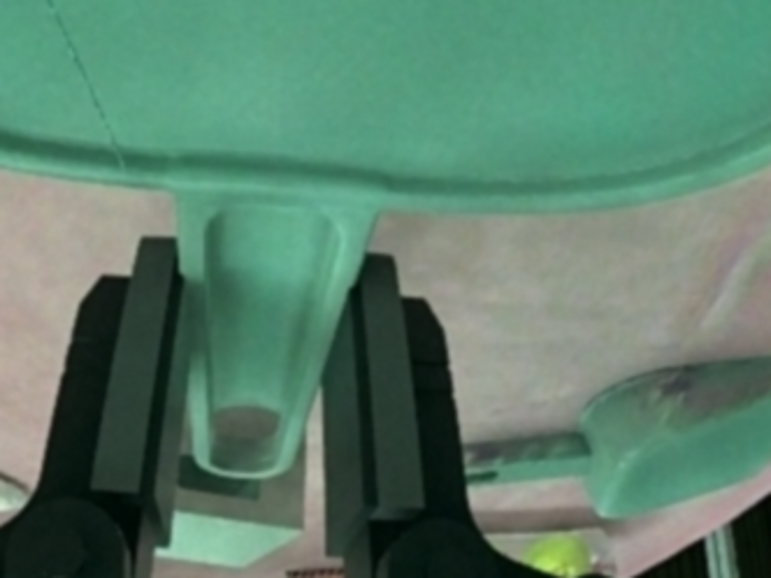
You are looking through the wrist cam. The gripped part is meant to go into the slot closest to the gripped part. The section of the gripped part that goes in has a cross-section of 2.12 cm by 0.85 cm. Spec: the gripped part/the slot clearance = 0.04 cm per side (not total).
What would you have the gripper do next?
Swing the gripped part's rear end 15° right, pivoting on its leading end. Move the gripped part 3 mm up in the image. Then slide it straight in.

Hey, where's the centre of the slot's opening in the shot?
(219,477)

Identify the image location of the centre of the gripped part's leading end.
(242,461)

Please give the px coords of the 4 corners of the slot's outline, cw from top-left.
(180,453), (260,468), (259,501), (176,487)

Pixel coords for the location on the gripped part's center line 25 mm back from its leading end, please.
(248,410)

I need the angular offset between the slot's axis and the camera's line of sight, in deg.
25

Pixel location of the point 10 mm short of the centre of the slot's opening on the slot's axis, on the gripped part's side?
(231,464)

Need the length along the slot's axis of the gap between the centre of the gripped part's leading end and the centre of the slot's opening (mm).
20

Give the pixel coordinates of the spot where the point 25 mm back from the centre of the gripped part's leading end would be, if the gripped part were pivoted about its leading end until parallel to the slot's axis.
(282,417)

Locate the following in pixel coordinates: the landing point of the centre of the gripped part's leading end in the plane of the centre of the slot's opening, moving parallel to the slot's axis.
(217,488)
